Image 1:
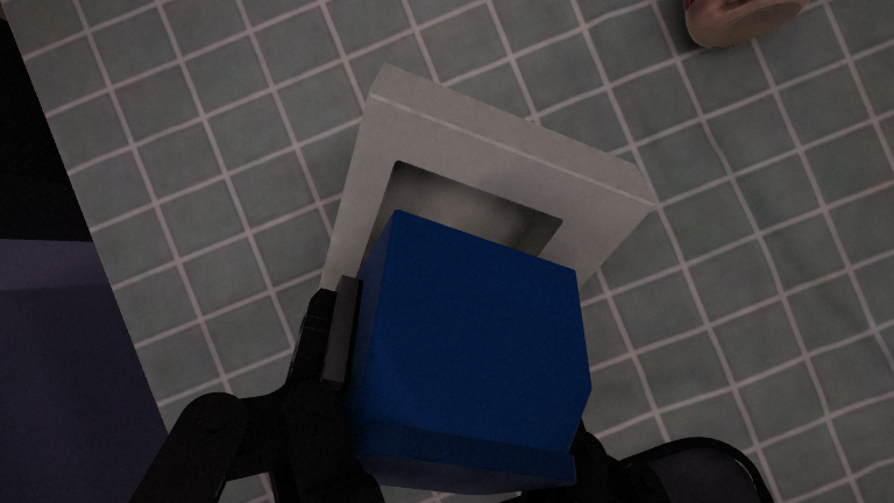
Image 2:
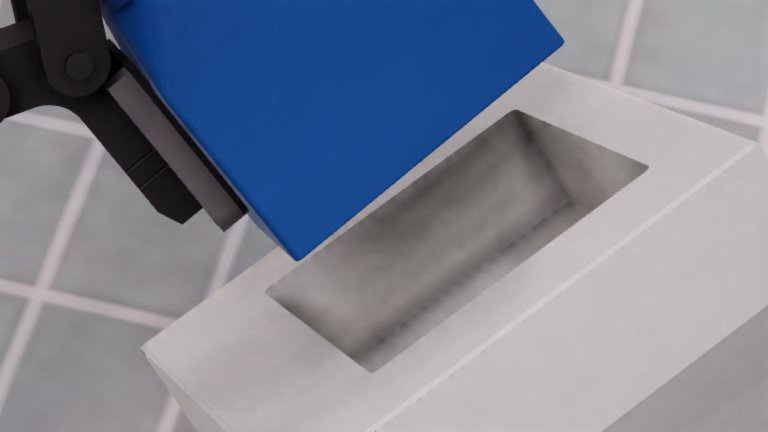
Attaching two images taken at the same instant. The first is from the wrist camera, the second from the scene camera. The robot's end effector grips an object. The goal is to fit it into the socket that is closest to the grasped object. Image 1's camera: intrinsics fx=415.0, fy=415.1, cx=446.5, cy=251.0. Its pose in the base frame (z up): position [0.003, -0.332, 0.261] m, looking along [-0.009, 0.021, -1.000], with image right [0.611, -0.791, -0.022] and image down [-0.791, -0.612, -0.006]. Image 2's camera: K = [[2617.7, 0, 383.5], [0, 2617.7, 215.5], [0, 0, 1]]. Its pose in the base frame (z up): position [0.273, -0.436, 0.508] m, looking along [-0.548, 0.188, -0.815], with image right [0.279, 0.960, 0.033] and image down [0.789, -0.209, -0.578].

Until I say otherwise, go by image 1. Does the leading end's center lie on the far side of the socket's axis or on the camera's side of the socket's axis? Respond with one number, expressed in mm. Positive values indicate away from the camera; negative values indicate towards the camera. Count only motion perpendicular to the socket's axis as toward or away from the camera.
-5
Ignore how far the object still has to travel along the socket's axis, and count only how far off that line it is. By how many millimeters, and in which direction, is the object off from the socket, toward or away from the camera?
5 mm toward the camera
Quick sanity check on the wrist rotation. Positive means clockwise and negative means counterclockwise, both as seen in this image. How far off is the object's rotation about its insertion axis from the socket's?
5°
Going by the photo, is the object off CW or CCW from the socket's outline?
It's off 5° CW.
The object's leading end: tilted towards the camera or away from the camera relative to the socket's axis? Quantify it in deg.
Towards, 13 degrees
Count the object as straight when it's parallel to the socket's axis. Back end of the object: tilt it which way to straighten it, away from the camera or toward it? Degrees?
Toward the camera, 13°
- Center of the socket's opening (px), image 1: (450, 253)
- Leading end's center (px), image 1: (448, 286)
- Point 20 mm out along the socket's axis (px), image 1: (447, 290)
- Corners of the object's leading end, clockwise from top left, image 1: (395, 207), (577, 270), (482, 336), (341, 300)
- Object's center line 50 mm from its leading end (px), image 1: (438, 439)
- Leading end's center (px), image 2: (403, 139)
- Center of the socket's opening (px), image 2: (447, 232)
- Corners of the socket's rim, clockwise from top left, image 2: (262, 291), (514, 108), (651, 167), (371, 374)
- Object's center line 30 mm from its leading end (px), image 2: (304, 15)
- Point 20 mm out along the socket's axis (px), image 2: (396, 149)
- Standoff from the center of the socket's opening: 22 mm
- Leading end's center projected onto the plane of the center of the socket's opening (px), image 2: (461, 233)
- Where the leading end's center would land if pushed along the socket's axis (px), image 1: (451, 244)
